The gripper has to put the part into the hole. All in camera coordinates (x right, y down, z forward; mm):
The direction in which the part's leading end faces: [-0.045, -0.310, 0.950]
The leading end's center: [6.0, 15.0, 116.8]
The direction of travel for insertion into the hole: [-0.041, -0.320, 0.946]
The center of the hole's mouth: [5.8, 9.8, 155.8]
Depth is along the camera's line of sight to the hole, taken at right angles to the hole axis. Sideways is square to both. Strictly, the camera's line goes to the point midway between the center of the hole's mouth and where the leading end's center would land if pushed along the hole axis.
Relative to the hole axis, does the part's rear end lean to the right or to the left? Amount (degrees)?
0°
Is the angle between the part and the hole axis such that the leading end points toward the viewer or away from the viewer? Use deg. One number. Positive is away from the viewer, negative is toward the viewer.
1
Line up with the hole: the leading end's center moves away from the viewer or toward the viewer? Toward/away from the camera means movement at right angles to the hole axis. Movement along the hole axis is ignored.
Away
